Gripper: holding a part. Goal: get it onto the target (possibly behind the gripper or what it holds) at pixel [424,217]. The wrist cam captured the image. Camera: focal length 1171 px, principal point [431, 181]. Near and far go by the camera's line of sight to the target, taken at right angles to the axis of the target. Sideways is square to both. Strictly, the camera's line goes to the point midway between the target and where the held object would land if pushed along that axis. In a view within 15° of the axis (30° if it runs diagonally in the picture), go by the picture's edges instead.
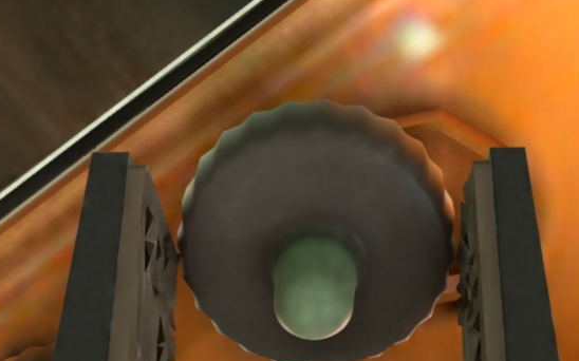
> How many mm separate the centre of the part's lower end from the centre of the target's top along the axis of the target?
19.0 mm

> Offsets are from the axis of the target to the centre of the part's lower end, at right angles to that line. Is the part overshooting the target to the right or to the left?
left

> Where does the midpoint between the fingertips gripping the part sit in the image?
[315, 209]

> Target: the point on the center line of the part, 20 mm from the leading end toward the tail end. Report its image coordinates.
[314, 297]

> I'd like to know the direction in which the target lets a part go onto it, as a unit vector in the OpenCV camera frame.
[0.10, -0.33, 0.94]

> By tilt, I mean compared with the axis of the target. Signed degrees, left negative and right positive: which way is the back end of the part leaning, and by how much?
+10.3°

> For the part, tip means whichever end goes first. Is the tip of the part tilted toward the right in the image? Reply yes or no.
no

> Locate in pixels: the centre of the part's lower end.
[319, 222]

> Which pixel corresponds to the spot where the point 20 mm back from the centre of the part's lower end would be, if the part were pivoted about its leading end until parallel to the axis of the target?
[286, 283]

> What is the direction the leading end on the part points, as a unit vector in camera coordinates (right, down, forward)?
[-0.06, -0.41, 0.91]

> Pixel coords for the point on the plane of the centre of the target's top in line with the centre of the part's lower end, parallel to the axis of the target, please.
[343, 176]

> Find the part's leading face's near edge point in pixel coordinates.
[366, 103]

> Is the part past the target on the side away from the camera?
No
